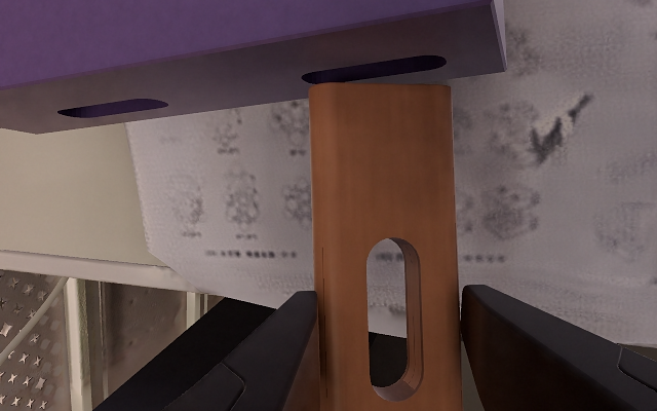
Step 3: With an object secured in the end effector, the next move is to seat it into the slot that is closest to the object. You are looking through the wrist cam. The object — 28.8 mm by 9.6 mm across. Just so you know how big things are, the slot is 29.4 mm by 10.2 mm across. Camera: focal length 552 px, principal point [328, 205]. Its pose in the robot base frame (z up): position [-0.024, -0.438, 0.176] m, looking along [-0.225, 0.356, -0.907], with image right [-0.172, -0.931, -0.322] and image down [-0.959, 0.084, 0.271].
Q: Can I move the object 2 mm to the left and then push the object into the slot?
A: No. Twist the object 31 deg anticlockwise, as seen from its rear end. Then make that move, and push it straight in.
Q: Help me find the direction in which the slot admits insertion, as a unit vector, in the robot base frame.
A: [0.95, -0.03, -0.30]
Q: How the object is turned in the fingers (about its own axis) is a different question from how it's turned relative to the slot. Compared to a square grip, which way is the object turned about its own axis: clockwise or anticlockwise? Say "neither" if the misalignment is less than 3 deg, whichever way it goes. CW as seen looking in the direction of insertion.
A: clockwise
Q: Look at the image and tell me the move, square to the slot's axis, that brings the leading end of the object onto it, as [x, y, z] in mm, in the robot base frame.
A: [0.1, 1.6, 0.2]
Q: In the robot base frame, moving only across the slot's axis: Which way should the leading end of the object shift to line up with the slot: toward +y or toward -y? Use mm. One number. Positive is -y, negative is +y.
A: -2
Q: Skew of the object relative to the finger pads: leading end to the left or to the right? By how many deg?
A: 0 deg
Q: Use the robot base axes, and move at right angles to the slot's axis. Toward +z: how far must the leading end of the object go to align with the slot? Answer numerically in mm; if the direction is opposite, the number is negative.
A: 0
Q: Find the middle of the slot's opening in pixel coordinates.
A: [371, 71]
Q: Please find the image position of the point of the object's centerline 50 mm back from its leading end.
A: [388, 343]
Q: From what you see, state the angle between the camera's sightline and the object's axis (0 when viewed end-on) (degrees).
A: 76 deg
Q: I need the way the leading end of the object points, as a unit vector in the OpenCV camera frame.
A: [-0.03, -1.00, 0.04]
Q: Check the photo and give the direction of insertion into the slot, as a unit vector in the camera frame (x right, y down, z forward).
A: [-0.04, -1.00, 0.05]
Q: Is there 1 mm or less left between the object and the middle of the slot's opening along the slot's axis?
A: no
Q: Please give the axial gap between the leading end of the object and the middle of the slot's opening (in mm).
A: 4 mm
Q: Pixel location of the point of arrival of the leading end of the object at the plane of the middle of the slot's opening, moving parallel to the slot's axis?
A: [379, 70]
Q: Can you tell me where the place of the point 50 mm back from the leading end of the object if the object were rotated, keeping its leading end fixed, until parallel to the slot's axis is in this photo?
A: [392, 344]
